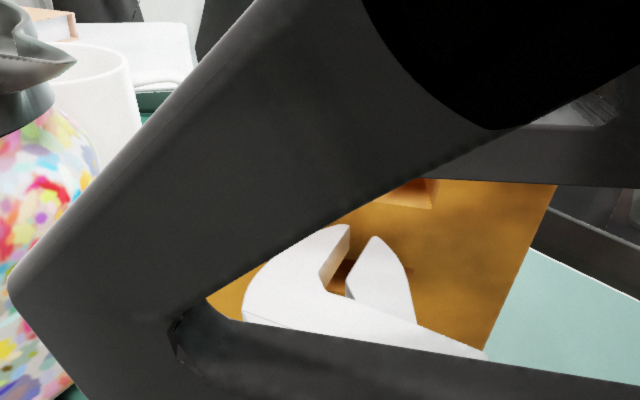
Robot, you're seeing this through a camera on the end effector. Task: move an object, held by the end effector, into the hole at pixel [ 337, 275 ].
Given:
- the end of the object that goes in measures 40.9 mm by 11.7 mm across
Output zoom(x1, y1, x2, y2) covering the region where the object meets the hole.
zoom(200, 40, 560, 400)
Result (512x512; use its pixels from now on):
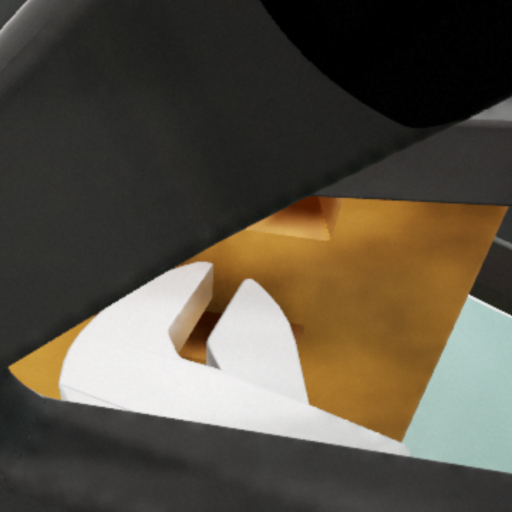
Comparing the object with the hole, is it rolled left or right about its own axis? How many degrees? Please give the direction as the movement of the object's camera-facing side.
left, 8°
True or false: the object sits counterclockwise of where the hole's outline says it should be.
True.
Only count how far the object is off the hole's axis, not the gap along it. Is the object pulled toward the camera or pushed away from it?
pulled
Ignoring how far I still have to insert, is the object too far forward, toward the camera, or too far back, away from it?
It's too far forward.
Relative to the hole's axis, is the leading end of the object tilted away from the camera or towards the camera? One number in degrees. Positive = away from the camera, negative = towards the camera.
-13
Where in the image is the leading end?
(196, 278)
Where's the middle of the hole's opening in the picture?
(195, 334)
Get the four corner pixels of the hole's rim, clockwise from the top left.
(94, 295), (305, 324), (291, 371), (89, 343)
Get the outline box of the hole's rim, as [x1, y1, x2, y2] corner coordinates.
[89, 295, 305, 371]
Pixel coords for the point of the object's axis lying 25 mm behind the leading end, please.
(192, 397)
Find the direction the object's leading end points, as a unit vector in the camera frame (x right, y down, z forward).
[0.05, -0.69, 0.72]
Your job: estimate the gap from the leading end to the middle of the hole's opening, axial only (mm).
2.4 mm
